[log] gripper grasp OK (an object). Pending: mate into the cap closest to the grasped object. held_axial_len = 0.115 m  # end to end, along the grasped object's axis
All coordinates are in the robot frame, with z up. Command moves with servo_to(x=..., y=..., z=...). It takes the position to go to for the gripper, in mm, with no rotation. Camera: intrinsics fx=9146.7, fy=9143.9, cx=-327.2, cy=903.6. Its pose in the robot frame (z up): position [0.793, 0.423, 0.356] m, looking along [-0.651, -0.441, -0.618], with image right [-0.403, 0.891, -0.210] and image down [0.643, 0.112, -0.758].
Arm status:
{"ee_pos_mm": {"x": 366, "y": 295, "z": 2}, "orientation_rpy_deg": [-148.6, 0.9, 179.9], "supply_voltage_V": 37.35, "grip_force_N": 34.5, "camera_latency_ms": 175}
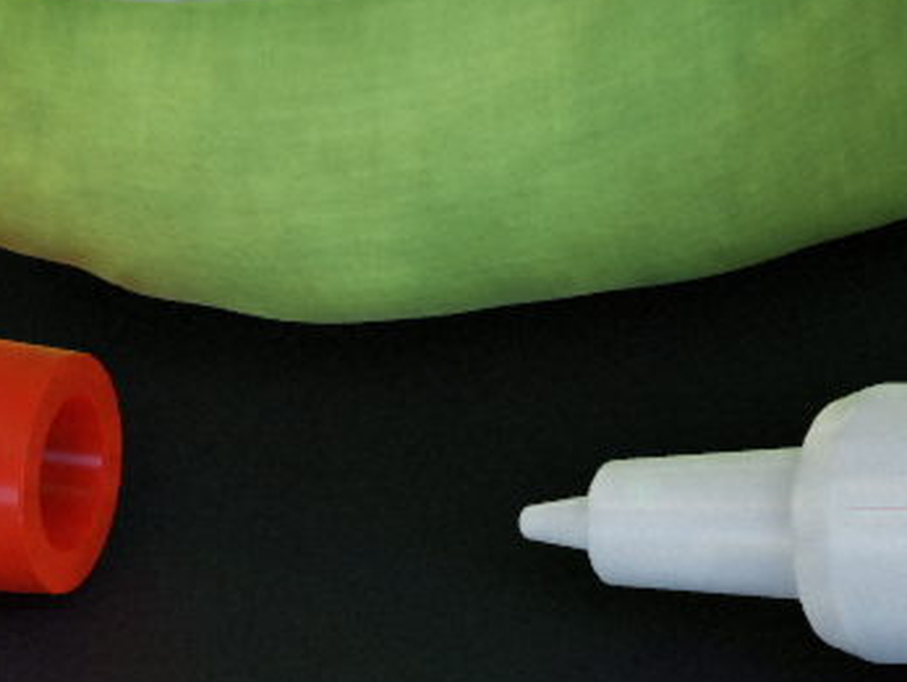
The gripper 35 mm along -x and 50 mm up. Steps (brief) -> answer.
Now at {"x": 366, "y": 295, "z": 2}
Move by {"x": -35, "y": 0, "z": 50}
x: 366 - 35 = 331
y: 295 + 0 = 295
z: 2 + 50 = 52
=> servo_to(x=331, y=295, z=52)
